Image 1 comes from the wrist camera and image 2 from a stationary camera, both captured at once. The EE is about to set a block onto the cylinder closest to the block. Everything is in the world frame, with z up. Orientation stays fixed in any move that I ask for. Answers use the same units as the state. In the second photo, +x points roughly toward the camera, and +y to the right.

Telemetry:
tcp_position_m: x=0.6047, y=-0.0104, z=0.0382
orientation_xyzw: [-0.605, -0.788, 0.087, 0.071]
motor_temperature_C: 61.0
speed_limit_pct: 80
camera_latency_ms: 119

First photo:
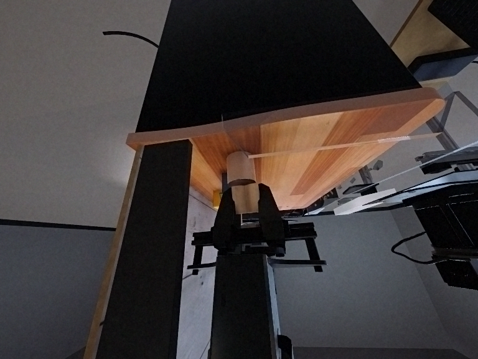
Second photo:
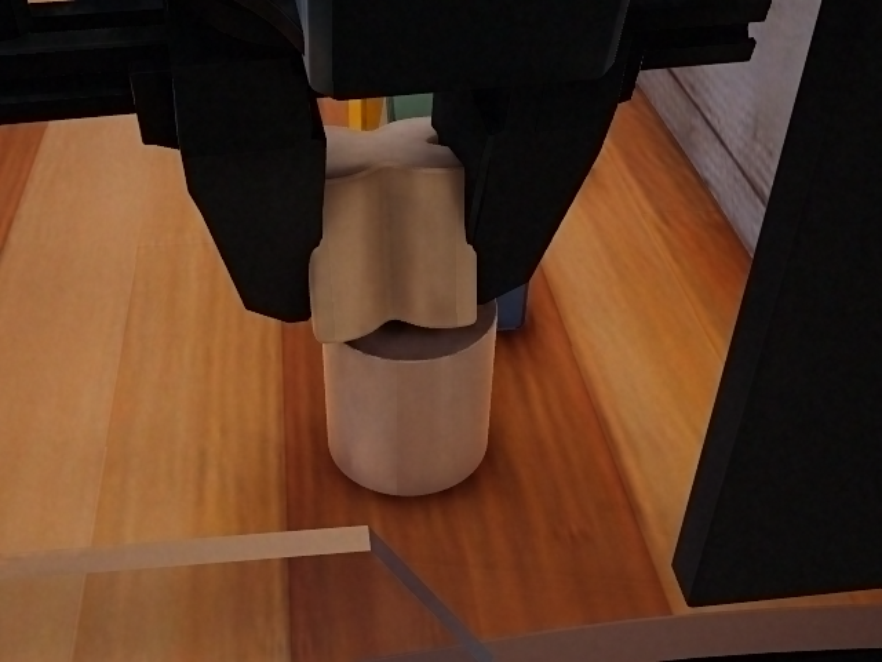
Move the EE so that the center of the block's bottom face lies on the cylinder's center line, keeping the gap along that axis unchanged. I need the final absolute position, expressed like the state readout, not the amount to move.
x=0.6003, y=-0.0067, z=0.0382

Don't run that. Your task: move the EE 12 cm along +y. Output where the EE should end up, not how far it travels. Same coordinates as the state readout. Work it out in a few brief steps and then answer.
Now at x=0.6047, y=-0.0104, z=0.0382
Move by x=0.0000, y=0.1200, z=0.0000
x: 0.6047 + 0.0000 = 0.6047
y: -0.0104 + 0.1200 = 0.1096
z: 0.0382 + 0.0000 = 0.0382
Final answer: x=0.6047, y=0.1096, z=0.0382
